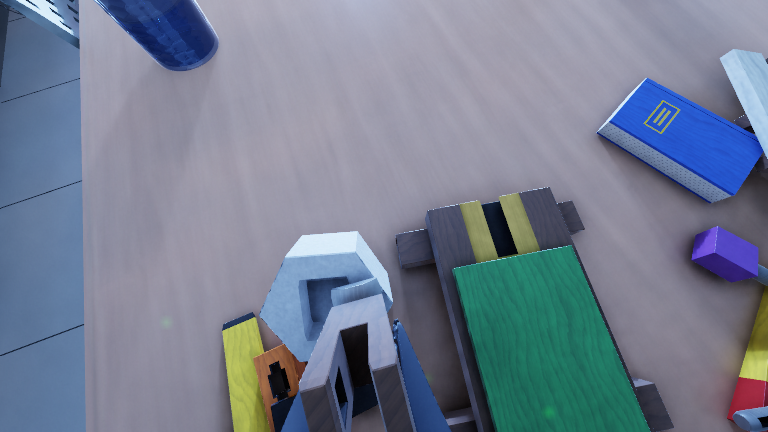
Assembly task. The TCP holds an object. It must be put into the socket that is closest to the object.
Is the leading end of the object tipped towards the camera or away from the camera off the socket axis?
Away
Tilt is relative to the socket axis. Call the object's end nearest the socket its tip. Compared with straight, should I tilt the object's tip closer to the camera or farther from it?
Closer to the camera.
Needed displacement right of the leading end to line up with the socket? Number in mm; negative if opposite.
-19.7
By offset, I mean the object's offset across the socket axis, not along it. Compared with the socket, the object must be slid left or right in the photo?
Left
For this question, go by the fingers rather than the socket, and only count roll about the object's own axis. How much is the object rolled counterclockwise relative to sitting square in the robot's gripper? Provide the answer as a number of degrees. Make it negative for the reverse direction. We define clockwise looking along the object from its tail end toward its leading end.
13
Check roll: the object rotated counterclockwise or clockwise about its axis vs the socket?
Counterclockwise
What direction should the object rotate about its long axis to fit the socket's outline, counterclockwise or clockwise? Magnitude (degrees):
Clockwise, 10°
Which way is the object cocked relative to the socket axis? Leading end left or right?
Right
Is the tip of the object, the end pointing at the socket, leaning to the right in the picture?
Yes
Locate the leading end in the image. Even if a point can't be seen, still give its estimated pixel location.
(362, 315)
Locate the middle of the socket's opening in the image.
(326, 309)
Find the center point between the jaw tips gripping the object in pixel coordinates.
(363, 329)
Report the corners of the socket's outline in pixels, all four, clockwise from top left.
(297, 280), (348, 276), (354, 336), (305, 341)
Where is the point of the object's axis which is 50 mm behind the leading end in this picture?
(360, 359)
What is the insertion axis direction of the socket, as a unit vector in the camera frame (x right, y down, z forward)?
[-0.07, -0.21, 0.98]
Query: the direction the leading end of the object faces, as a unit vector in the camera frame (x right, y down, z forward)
[-0.07, 0.04, 1.00]
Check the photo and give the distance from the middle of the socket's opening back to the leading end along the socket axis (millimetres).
6.5 mm
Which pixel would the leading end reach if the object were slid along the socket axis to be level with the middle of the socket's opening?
(362, 308)
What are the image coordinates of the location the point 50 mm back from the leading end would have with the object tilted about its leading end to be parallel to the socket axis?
(361, 393)
